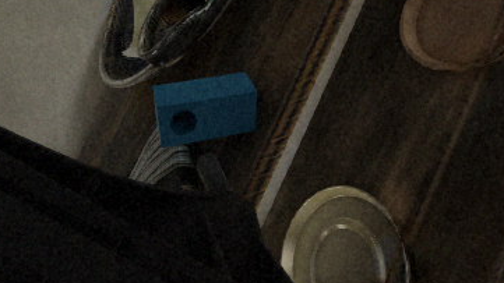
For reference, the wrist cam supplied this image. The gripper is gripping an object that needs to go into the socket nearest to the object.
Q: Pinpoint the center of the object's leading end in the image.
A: [205, 160]
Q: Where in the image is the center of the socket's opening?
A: [183, 122]
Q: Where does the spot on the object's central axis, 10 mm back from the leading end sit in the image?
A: [212, 175]
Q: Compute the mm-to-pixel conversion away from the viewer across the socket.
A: 1.5
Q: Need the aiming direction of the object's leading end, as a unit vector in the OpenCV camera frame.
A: [-0.39, -0.50, 0.78]
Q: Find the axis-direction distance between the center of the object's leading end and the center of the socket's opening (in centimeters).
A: 2.82
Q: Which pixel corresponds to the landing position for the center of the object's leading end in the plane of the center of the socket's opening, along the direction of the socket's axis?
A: [193, 126]
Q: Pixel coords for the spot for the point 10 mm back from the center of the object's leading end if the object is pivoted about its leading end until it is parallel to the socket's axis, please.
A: [209, 174]
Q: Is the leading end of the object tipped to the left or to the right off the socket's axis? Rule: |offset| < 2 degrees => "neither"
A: left
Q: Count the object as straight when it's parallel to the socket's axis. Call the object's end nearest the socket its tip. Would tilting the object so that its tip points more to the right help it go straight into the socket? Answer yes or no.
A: yes
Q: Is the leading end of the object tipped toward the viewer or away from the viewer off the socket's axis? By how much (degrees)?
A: 6.3 degrees toward
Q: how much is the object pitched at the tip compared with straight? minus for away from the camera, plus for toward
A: +6.3°
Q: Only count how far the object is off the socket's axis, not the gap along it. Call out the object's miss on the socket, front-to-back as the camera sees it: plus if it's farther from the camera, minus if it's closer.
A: +4.5 mm
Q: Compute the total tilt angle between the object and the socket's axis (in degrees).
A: 9.0
